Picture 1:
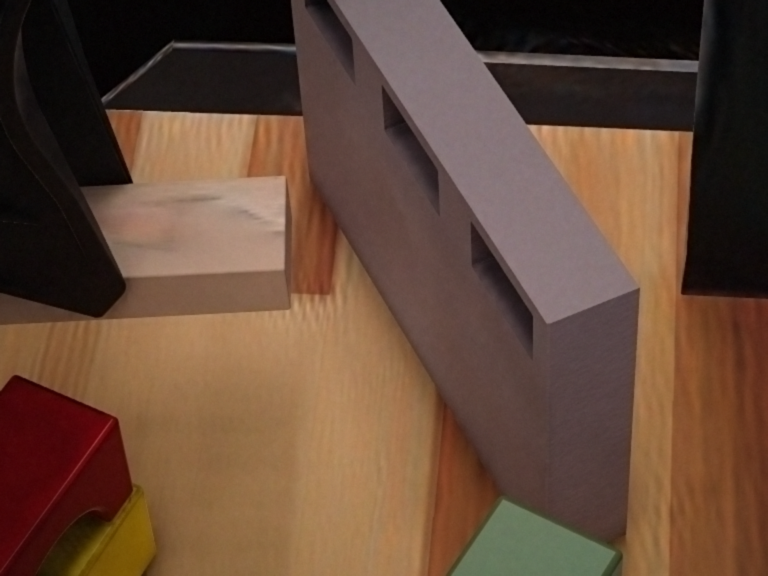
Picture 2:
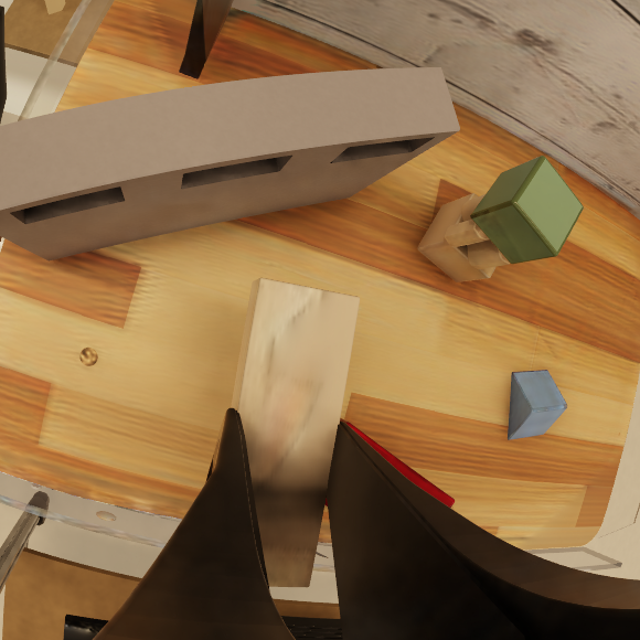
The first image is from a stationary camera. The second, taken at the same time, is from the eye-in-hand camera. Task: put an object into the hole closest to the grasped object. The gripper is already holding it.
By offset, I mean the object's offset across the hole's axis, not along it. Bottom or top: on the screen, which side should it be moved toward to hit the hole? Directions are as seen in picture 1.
top
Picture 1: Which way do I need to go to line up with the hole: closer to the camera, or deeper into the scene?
Deeper into the scene.
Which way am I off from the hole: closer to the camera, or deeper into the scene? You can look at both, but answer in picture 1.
Closer to the camera.
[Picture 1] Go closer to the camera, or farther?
Farther.
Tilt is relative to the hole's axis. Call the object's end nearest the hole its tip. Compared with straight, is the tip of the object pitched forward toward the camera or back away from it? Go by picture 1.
The tip is pitched forward toward the camera.
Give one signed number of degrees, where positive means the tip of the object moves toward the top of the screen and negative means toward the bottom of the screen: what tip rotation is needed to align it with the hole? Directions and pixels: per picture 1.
18
